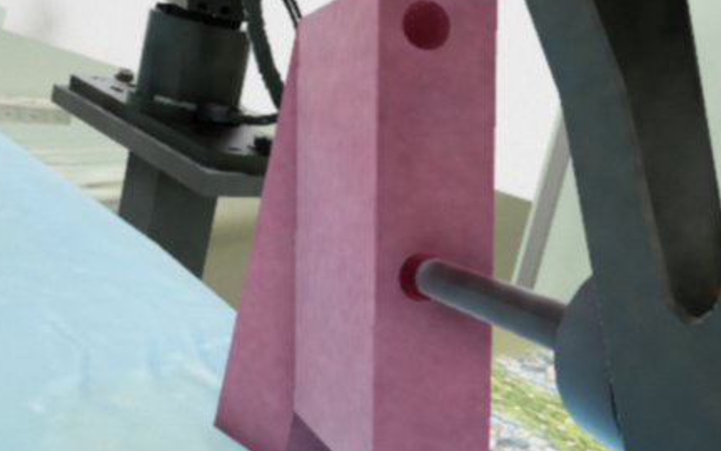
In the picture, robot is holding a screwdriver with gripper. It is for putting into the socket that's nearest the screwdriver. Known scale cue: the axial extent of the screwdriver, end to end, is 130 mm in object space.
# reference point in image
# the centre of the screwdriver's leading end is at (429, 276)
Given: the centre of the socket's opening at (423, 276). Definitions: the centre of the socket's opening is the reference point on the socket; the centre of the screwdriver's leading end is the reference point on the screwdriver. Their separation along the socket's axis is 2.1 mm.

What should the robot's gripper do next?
It's lined up and straight, so guide it straight in.
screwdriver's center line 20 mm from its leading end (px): (481, 297)
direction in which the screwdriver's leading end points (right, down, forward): [-0.41, -0.06, 0.91]
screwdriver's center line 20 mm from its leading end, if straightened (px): (484, 293)
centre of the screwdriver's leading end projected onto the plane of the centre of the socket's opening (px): (424, 274)
